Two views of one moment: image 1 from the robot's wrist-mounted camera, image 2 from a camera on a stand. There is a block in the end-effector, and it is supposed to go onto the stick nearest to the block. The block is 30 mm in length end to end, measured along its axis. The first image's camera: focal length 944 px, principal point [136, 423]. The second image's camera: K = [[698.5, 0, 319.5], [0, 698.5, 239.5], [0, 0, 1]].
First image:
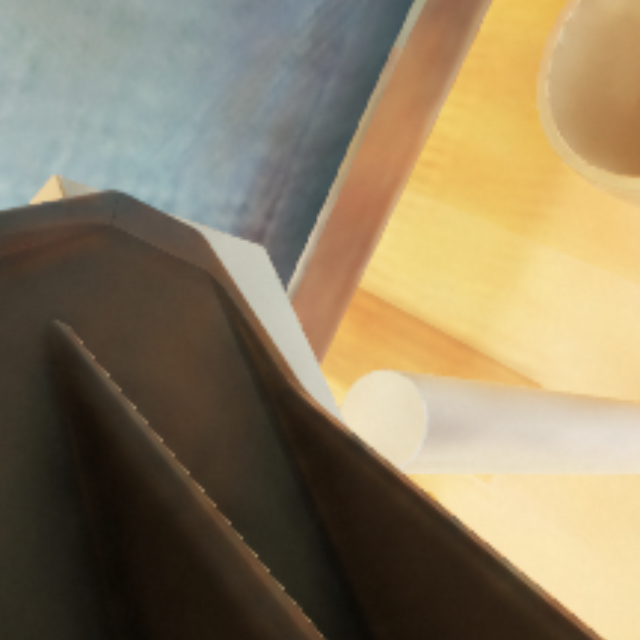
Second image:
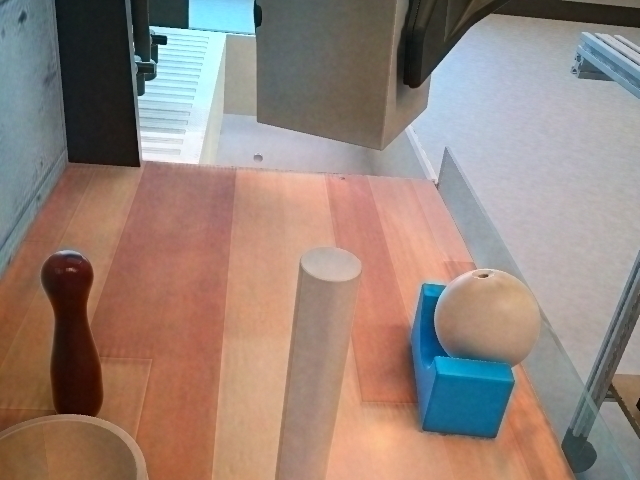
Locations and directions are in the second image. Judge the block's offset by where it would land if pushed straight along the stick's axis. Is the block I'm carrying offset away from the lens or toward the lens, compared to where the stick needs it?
It's offset away from the lens.

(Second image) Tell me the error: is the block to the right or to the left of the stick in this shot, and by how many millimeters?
To the left, 1 millimeter

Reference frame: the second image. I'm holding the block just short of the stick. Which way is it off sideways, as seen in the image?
Left.

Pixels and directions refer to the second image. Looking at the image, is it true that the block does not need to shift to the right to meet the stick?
No

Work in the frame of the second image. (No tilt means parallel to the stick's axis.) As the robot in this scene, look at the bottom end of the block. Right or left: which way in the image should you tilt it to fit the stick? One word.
left

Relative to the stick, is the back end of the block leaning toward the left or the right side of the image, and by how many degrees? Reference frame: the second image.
Toward the left side, 4 degrees

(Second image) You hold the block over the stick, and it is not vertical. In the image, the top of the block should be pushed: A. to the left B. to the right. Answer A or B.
B
